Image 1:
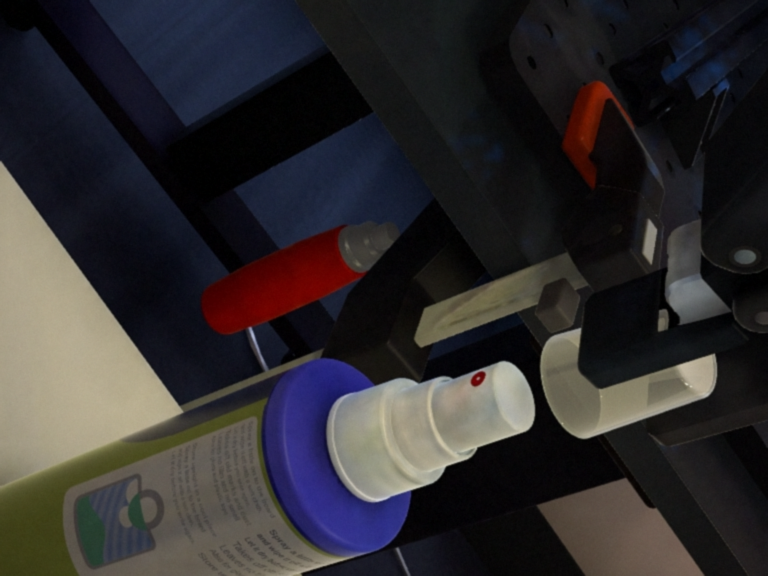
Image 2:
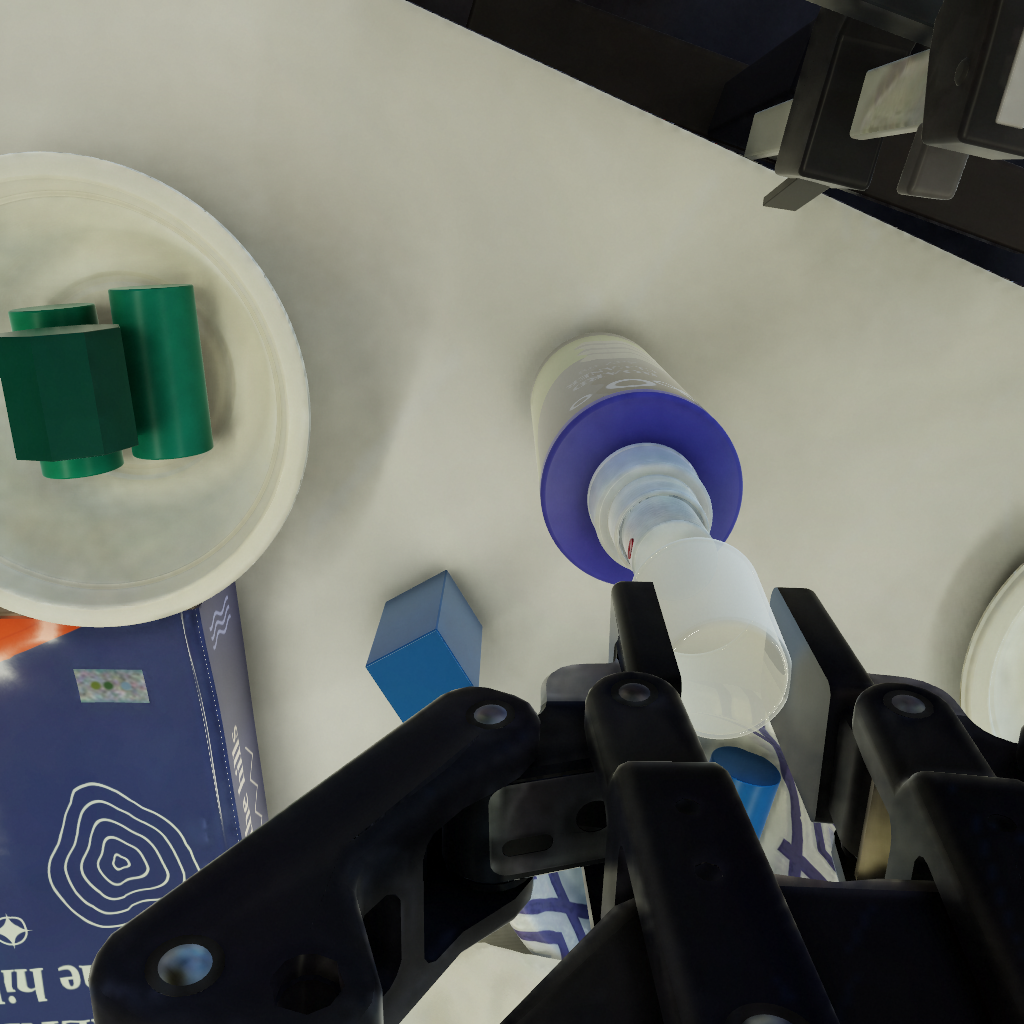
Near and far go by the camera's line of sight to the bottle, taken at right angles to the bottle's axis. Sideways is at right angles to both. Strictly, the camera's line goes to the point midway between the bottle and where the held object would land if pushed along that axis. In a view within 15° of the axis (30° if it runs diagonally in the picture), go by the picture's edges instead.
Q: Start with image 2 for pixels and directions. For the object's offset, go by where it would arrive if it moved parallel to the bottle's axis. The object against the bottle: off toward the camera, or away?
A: away

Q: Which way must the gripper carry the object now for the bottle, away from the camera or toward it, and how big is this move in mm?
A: Toward the camera, 2.2 mm.

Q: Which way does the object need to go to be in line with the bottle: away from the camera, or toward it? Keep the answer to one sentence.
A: It needs to go toward the camera.

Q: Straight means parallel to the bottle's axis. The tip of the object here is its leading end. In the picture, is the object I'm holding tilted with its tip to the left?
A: No

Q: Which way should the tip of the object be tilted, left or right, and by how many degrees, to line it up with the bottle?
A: Left, 2 degrees

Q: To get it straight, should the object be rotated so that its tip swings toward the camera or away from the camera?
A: Away from the camera

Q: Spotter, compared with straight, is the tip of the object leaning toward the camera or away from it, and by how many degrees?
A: Toward the camera, 2°

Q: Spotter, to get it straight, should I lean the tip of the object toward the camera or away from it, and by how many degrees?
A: Away from the camera, 2°
